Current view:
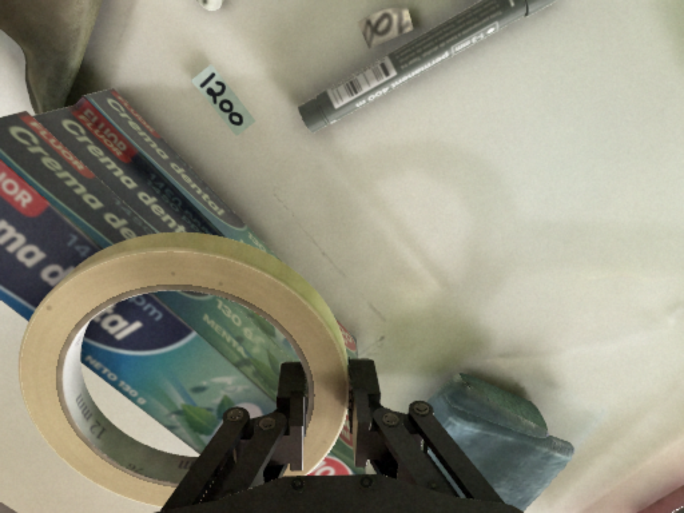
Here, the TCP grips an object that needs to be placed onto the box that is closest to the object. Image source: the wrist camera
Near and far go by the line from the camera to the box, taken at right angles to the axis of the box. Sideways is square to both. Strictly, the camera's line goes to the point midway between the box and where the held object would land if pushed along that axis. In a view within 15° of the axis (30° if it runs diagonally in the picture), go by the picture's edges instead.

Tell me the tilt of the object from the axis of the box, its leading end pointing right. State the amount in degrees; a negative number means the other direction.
-1
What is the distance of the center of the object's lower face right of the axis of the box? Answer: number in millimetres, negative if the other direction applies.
12.0
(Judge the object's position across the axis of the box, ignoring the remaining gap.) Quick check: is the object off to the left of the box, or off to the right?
It's off to the right.
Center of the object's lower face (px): [196, 372]
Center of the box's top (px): [160, 367]
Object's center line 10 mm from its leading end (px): [190, 390]
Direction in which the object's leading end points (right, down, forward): [-0.05, -0.40, 0.91]
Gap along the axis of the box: 1.3 mm
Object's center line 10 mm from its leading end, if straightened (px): [189, 390]
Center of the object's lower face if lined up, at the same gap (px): [159, 369]
